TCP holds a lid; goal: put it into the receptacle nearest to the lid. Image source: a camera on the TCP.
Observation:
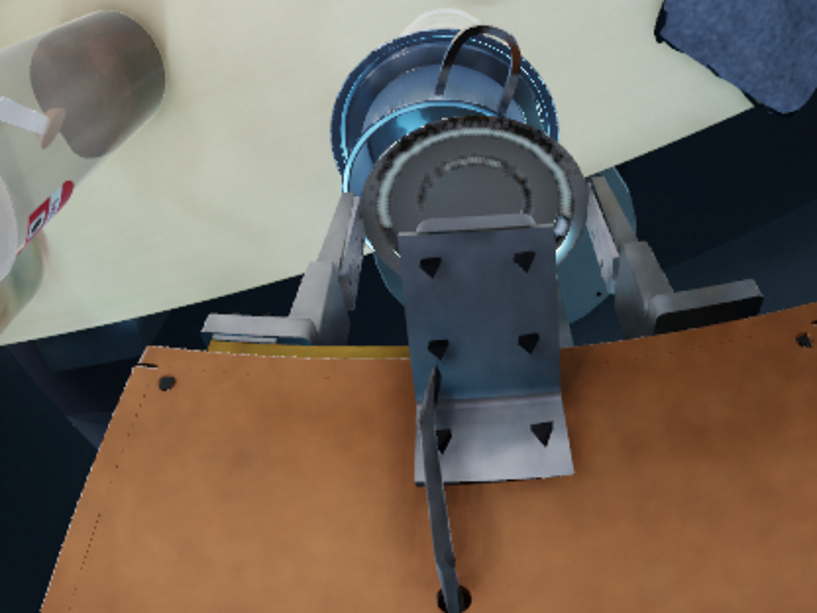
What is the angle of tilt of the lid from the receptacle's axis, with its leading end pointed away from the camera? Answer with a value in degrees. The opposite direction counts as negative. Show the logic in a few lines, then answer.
Leading end at [474, 203]
10 mm back along its center line: [475, 221]
If it were straight, that would be at [475, 218]
The difference has a component of 2.7 px farther from the camera
At about 2.64 px/mm, that's 2.7 / 2.64 = 1.0 mm
Its tail end leans asin(1.0 / 10) = 6° that way, so its leading end points closer to the camera
Answer: -6

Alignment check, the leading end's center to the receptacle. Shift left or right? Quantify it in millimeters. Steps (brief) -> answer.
Leading end at [474, 203], receptacle at [443, 195]
Gap along the axis ≈ 5.8 mm
Pushed straight in, it lands at [473, 194]
Its miss has a component of 30.0 px right
Scale that way ≈ 2.94 px/mm
Offset = 30.0 / 2.94 = 10.2 mm
Answer: 10.2 mm left

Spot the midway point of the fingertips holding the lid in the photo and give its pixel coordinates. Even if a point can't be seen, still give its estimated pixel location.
[474, 207]
